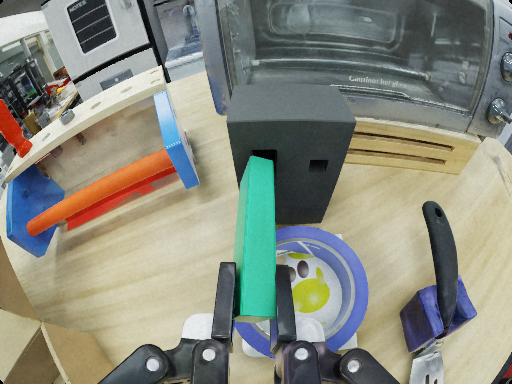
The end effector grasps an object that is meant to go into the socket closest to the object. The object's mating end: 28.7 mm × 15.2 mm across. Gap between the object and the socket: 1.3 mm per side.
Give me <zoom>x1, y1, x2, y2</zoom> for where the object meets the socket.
<zoom>140, 110, 370, 340</zoom>
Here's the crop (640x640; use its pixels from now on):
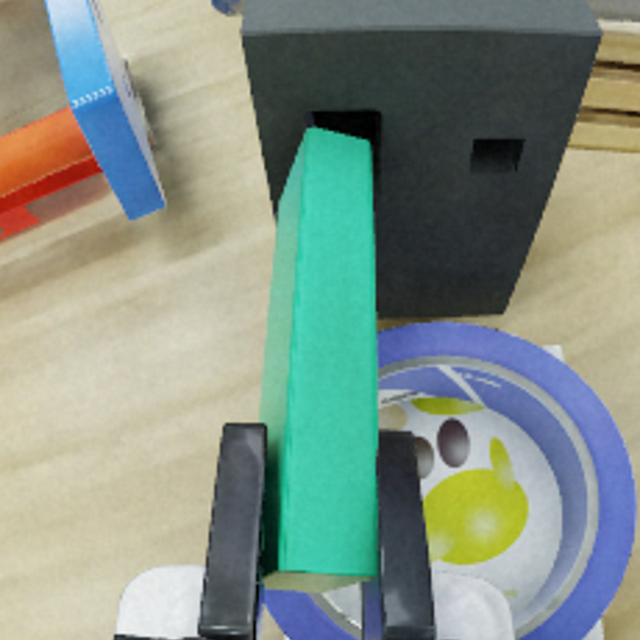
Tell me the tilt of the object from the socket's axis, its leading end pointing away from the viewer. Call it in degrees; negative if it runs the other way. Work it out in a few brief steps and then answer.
Leading end at (322, 176)
50 mm back along its center line: (314, 368)
If it were straight, that would be at (317, 374)
The difference has a component of 5.7 px toward the viewer
At about 2.06 px/mm, that's 5.7 / 2.06 = 2.8 mm
Its rear end leans asin(2.8 / 50) = 3° that way, so its leading end points away from the viewer
=> 3
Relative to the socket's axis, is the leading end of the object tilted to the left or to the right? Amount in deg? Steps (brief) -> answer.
Leading end at (322, 176)
50 mm back along its center line: (314, 368)
If it were straight, that would be at (317, 374)
The difference has a component of 3.7 px to the left
At about 5.31 px/mm, that's 3.7 / 5.31 = 0.7 mm
Its rear end leans asin(0.7 / 50) = 1° that way, so its leading end points to the right
=> 1° right
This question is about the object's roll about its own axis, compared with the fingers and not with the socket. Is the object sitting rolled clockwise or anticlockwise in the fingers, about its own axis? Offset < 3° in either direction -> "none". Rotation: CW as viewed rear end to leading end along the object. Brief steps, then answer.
Across its leading end, its midline runs from (291, 169) to (352, 183)
Square in the fingers, that would run from (290, 173) to (354, 178)
So it's rolled about 13° clockwise
=> clockwise
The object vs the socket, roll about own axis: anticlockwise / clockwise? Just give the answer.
clockwise
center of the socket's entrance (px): (344, 158)
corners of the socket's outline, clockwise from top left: (302, 111), (382, 109), (380, 198), (311, 200)
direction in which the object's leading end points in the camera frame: [0.03, -0.77, 0.64]
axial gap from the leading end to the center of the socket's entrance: 5.5 mm
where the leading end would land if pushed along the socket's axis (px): (322, 159)
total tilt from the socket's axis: 3°
